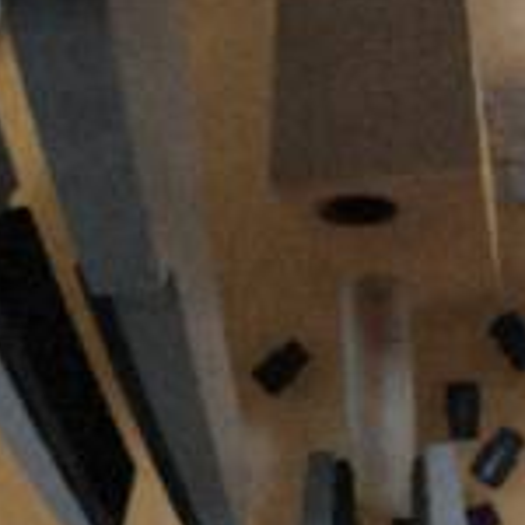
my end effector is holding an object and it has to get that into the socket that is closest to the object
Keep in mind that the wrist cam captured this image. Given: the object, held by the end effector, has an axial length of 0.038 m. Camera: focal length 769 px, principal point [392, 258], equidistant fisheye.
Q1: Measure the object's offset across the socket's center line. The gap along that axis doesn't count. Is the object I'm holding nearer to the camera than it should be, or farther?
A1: It's farther than it should be.
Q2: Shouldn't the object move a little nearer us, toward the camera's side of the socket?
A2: Yes
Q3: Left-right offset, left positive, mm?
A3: -2.5 mm
